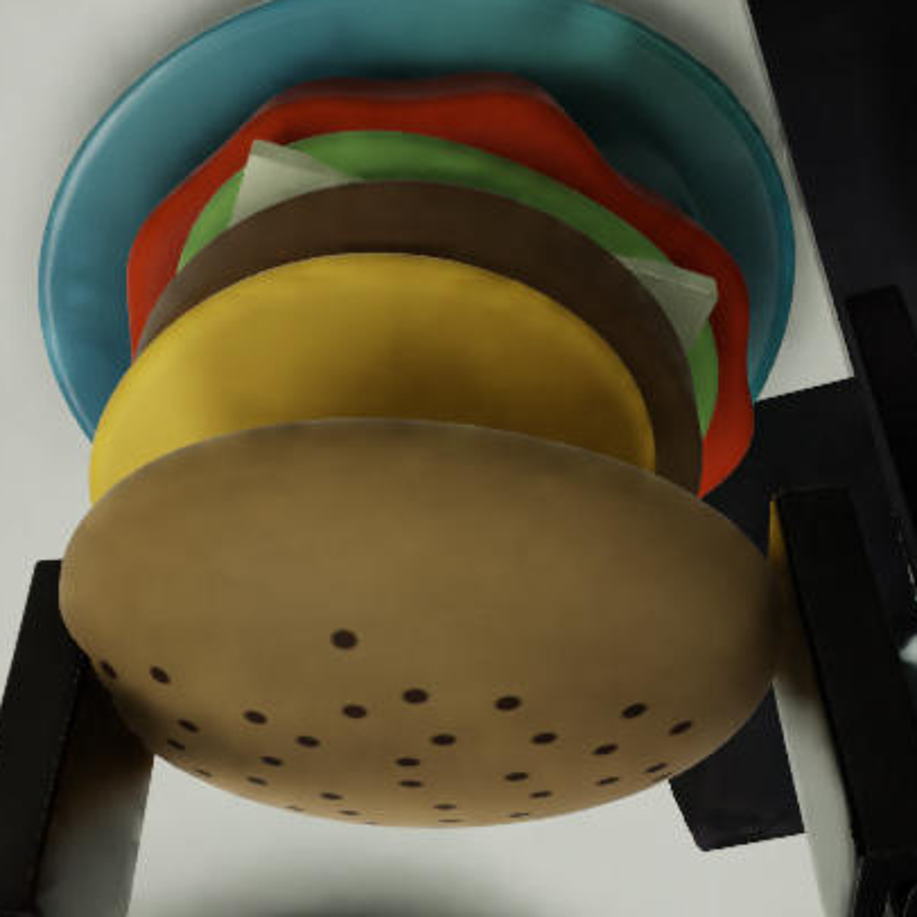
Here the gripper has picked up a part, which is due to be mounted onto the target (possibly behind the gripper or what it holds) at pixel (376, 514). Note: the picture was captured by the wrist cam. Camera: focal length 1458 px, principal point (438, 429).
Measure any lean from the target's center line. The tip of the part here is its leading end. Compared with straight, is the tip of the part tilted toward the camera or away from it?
The tip is tilted 21° toward the camera.
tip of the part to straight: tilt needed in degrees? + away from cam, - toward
+21°
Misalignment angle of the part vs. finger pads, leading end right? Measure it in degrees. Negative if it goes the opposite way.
+6
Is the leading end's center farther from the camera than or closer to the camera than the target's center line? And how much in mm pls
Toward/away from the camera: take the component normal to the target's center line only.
Closer, 9.6 mm
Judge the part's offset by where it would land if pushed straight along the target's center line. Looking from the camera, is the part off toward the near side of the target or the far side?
Near side
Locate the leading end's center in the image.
(426, 574)
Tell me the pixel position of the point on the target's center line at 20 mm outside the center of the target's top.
(359, 643)
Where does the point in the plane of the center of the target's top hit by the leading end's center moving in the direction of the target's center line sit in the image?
(437, 454)
